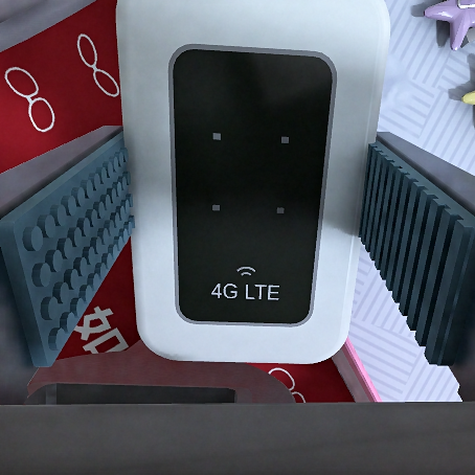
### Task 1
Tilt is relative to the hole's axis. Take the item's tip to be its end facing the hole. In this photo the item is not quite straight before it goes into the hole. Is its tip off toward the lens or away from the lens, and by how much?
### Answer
Away from the lens, 16°
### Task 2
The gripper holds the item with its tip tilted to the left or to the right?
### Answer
The tip is tilted to the right.
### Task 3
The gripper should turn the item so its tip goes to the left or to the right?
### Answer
So the tip goes to the left.
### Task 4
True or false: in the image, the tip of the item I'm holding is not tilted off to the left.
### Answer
True
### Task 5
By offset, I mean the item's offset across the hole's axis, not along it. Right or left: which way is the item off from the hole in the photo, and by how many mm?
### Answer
Right, 29.7 mm
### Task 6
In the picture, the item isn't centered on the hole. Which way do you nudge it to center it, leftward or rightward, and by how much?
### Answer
Leftward, 29.7 mm
